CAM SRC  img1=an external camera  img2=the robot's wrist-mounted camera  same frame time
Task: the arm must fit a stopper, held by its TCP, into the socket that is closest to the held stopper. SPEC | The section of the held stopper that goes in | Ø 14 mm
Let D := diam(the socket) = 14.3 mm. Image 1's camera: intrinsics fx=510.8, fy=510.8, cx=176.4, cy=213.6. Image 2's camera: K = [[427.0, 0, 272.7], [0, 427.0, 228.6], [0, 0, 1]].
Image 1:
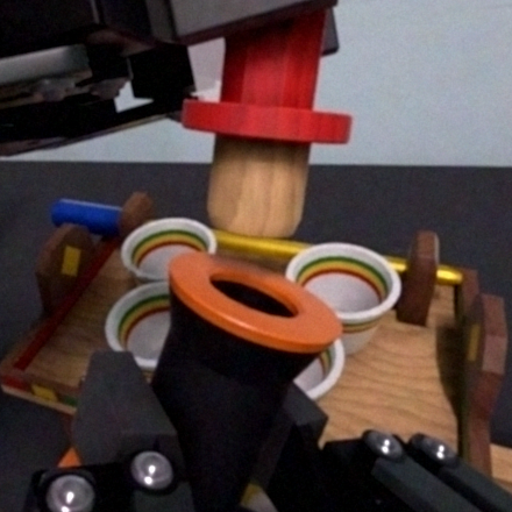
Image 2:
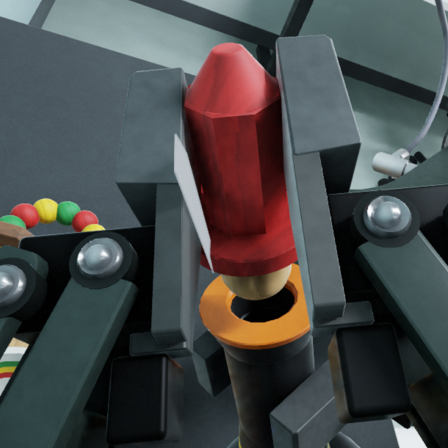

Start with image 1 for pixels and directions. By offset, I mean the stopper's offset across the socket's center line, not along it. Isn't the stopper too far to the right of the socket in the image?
No

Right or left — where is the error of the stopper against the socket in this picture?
Left

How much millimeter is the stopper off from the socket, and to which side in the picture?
3.8 mm to the left

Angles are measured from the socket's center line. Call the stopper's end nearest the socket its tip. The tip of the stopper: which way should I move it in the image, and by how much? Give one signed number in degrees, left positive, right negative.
13°
